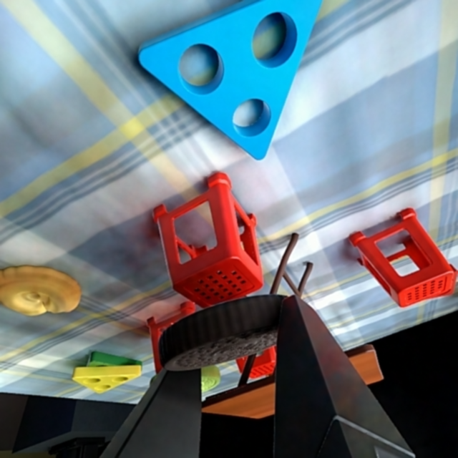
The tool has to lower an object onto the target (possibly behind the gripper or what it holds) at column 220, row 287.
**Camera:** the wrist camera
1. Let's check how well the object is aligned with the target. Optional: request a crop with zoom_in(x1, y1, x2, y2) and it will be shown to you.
zoom_in(100, 190, 310, 400)
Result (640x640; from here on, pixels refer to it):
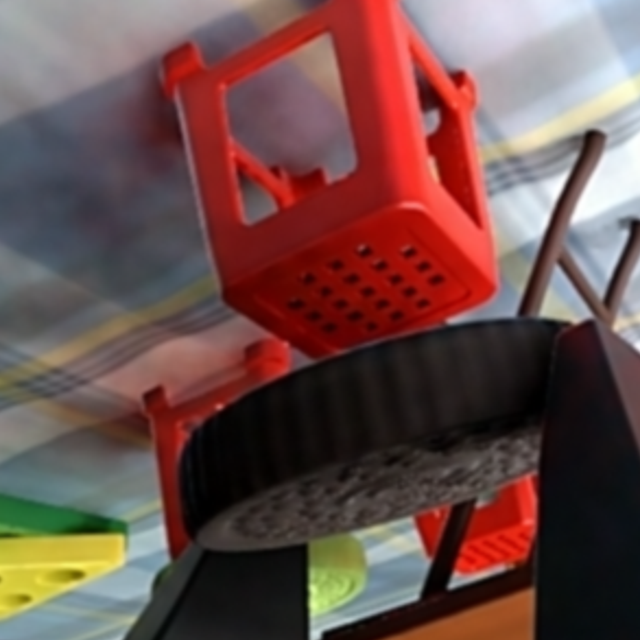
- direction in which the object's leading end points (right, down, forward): [-0.25, -0.80, 0.54]
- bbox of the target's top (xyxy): [203, 193, 510, 374]
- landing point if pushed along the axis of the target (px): [368, 269]
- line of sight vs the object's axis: 76°

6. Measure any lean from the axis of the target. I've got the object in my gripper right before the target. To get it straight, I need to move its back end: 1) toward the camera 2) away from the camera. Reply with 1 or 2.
1

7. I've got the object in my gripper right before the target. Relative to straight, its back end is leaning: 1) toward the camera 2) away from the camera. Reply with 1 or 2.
2

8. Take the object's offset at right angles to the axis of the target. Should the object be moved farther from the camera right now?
Yes
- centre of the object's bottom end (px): [394, 403]

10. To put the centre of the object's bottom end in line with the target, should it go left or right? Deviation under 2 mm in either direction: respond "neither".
neither
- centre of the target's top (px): [367, 296]
